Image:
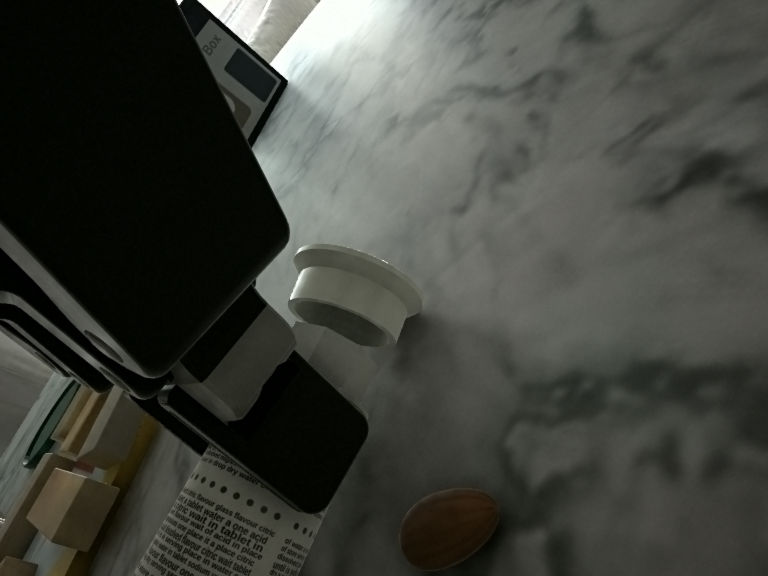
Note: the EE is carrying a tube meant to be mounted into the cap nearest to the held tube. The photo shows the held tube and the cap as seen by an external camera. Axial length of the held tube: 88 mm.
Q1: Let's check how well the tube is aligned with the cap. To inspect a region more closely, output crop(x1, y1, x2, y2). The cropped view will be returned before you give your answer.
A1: crop(150, 196, 530, 576)
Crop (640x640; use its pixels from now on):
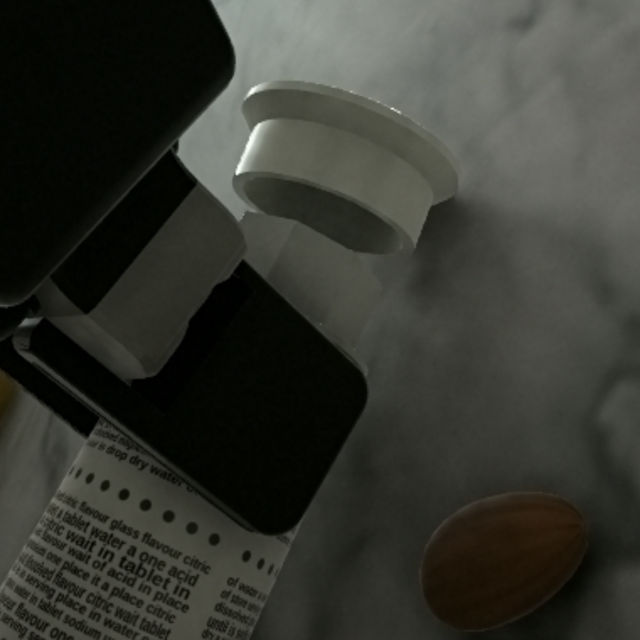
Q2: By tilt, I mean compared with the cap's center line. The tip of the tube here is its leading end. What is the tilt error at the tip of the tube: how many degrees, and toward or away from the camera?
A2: 5.0° away from the camera
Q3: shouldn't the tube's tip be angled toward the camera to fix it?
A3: yes
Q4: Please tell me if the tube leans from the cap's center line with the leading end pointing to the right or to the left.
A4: right
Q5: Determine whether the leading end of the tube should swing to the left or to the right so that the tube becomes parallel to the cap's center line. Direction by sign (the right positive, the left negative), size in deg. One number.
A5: -5.5
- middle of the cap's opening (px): (322, 217)
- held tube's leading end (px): (308, 256)
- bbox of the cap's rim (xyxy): [243, 177, 403, 254]
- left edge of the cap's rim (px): (242, 186)
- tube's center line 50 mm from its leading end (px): (122, 614)
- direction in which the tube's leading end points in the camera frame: [0.40, -0.80, 0.46]
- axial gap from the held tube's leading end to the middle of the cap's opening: 6.3 mm
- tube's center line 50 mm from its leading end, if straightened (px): (161, 625)
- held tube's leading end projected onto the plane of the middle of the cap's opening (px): (323, 217)
